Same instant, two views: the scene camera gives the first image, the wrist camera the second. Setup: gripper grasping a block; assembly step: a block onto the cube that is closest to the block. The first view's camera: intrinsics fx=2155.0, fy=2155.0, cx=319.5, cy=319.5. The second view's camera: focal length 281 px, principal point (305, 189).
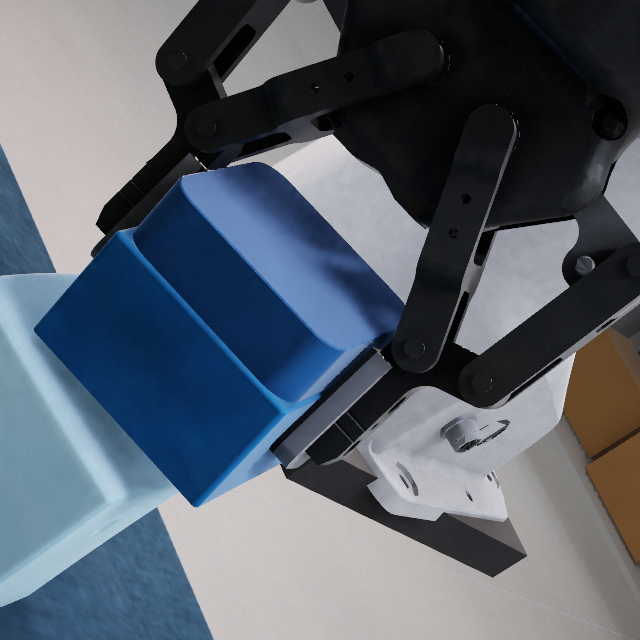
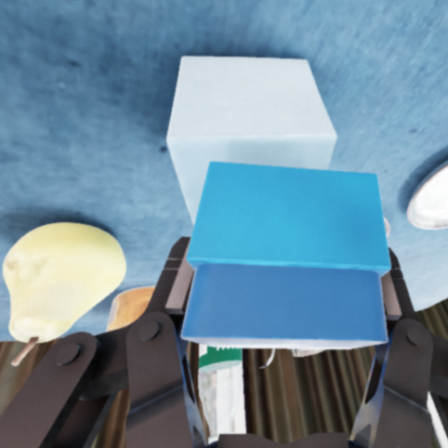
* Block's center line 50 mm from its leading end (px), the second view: (284, 328)
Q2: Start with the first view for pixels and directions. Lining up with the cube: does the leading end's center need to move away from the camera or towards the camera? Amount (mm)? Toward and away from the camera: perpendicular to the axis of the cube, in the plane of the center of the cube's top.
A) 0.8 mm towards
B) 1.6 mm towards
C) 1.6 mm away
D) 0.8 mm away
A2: B
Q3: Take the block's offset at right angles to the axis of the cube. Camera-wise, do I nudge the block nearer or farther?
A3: nearer
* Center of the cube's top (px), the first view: (99, 375)
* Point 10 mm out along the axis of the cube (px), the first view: (129, 354)
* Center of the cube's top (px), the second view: (256, 195)
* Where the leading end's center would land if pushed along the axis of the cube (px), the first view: (133, 419)
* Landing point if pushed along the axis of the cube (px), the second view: (286, 187)
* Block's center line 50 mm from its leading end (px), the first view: (286, 265)
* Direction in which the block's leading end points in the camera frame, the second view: [0.01, -0.85, 0.53]
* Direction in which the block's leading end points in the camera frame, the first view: [-0.63, 0.68, 0.37]
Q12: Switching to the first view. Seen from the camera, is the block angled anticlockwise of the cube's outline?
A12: Yes
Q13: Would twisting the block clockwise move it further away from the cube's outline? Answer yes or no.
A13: No
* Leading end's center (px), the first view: (167, 396)
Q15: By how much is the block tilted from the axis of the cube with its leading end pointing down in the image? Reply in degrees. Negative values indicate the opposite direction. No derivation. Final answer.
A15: +12
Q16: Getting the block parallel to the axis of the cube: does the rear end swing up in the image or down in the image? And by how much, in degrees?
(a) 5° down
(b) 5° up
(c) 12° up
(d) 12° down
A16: d
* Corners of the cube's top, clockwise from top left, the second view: (165, 143), (336, 137), (312, 226), (196, 238)
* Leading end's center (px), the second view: (290, 207)
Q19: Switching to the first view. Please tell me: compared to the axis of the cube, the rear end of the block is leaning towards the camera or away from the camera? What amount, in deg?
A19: Towards, 7°
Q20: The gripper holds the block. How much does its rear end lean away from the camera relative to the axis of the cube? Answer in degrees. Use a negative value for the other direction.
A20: -7
